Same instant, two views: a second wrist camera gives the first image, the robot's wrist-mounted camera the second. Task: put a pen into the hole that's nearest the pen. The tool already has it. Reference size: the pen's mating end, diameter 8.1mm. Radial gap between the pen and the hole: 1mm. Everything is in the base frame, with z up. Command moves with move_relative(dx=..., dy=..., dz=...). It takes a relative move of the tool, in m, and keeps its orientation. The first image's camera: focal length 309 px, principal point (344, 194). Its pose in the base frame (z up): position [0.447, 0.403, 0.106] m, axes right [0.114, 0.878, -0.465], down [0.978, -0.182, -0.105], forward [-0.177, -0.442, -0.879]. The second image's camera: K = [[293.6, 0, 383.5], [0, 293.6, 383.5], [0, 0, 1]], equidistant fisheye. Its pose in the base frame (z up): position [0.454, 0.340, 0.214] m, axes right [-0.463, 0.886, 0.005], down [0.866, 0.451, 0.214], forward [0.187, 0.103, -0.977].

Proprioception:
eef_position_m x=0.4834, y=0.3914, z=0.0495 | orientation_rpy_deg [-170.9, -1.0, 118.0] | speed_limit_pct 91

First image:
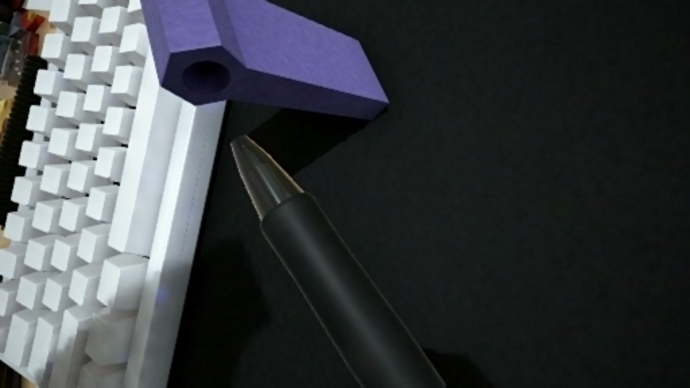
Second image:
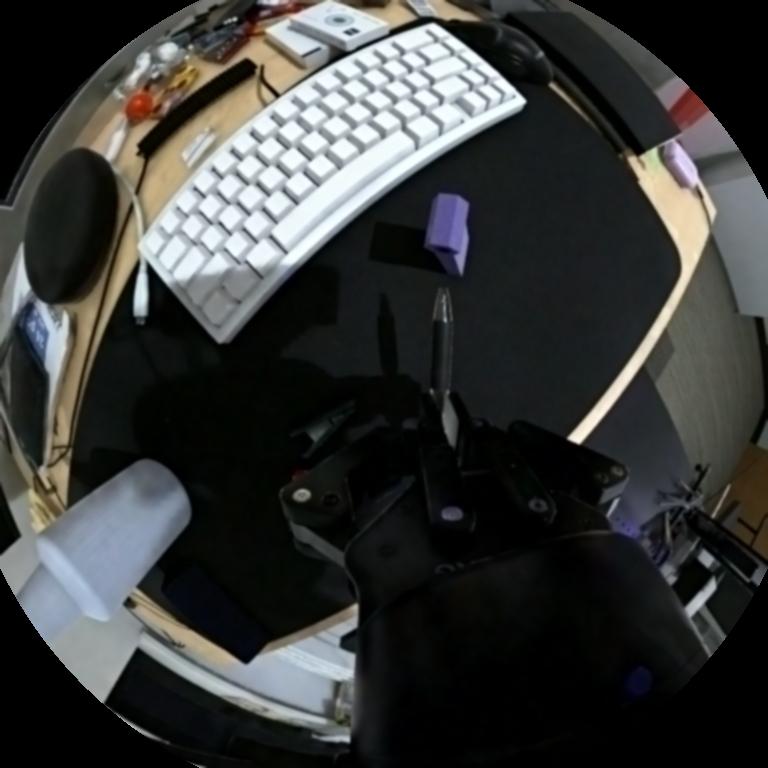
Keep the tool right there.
move_relative(dx=0.0000, dy=0.0000, dz=0.0000)
